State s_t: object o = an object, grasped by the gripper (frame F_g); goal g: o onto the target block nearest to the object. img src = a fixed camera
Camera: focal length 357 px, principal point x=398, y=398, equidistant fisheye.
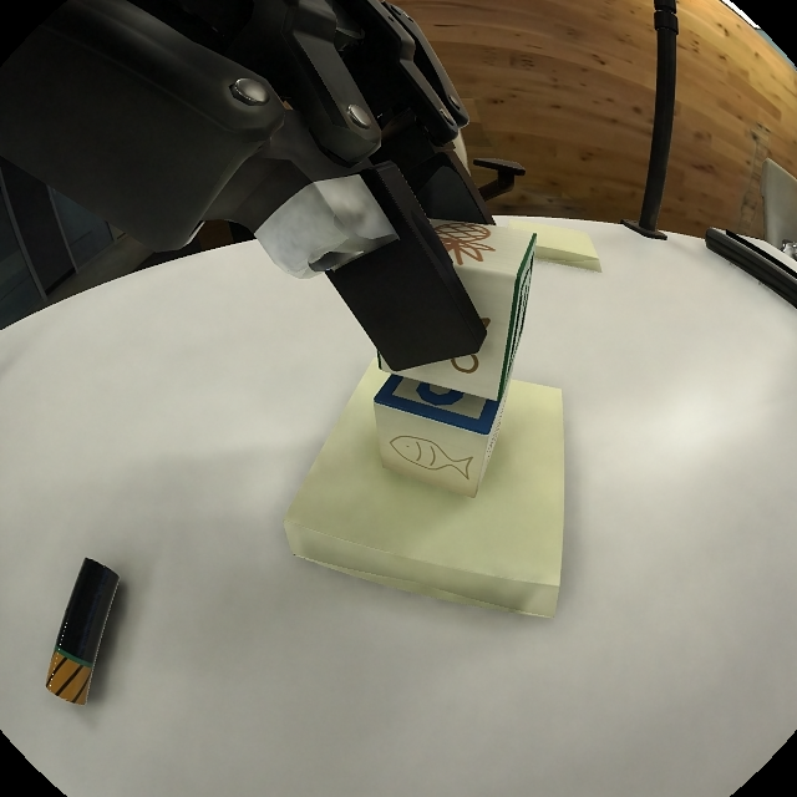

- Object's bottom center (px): x=456, y=350
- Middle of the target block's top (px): x=449, y=378
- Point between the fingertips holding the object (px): x=465, y=316
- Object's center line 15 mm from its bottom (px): x=459, y=298
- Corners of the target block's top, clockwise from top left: x=417, y=337, x=515, y=359, x=490, y=434, x=371, y=399
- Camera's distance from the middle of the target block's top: 9.3 cm
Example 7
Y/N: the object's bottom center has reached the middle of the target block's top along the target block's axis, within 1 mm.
No
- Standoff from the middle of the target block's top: 6.4 mm
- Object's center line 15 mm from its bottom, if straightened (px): x=459, y=298
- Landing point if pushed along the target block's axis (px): x=455, y=370
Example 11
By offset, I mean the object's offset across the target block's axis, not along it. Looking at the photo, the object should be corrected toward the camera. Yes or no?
Yes
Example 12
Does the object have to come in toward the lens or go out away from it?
in
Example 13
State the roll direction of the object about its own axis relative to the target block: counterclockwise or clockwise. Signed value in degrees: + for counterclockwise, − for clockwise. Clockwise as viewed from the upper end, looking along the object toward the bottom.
0
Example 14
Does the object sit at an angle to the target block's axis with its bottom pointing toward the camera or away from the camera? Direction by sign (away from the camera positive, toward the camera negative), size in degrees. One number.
1
